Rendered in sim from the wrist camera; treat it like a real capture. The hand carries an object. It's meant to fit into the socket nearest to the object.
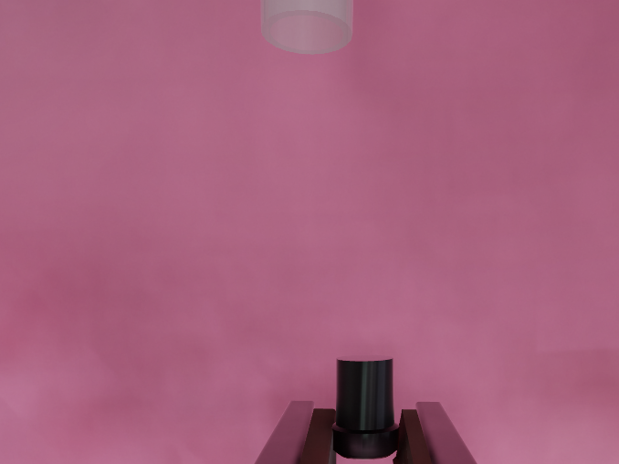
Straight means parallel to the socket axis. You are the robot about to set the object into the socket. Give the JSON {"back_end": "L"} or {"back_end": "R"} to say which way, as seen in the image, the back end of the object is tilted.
{"back_end": "R"}
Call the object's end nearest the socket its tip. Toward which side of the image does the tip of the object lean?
Left
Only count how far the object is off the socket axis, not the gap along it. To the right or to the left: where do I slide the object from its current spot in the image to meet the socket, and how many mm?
To the left, 7.1 mm
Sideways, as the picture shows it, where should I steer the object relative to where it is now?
Further left
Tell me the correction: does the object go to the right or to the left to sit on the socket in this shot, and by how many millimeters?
To the left, 7.1 millimeters
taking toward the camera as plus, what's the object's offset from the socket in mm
-1.9 mm
